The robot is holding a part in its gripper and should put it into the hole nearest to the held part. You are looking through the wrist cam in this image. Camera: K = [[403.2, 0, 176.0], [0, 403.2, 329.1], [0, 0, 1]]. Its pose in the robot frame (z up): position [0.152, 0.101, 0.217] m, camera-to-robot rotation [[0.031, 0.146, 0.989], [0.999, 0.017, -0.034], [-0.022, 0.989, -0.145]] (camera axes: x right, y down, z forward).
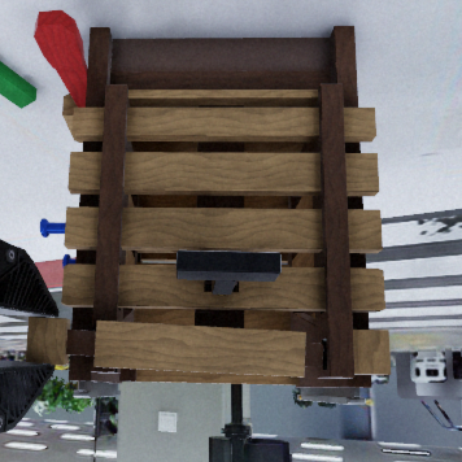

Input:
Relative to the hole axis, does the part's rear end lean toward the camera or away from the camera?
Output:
Toward

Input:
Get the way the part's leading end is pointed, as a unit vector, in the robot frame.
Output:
[0.11, 0.99, 0.02]

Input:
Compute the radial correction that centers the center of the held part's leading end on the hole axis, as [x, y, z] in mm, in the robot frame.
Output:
[2.4, 0.0, -0.8]

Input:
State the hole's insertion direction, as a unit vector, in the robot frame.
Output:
[0.00, 1.00, 0.00]

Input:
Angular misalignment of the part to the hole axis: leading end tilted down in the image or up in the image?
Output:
Down

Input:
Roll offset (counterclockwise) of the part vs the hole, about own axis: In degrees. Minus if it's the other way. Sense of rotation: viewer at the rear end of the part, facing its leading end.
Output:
-6

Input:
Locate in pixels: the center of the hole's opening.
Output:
[324, 354]

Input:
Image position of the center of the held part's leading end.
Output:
[321, 355]

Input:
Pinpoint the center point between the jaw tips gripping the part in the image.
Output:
[31, 339]

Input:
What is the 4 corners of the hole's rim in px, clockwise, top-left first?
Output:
[322, 340], [325, 339], [326, 368], [322, 368]

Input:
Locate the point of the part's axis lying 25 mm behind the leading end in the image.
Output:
[272, 352]

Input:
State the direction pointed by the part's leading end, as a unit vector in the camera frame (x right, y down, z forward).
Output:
[1.00, 0.06, 0.07]

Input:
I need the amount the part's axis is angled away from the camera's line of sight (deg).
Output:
66

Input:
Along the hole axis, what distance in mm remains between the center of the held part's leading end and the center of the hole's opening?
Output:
2.1 mm

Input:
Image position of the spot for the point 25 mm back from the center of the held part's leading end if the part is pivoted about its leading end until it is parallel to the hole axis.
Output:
[271, 354]

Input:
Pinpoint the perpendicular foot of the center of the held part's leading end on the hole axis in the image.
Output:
[320, 354]

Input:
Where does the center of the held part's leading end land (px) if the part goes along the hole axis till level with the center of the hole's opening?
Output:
[326, 355]
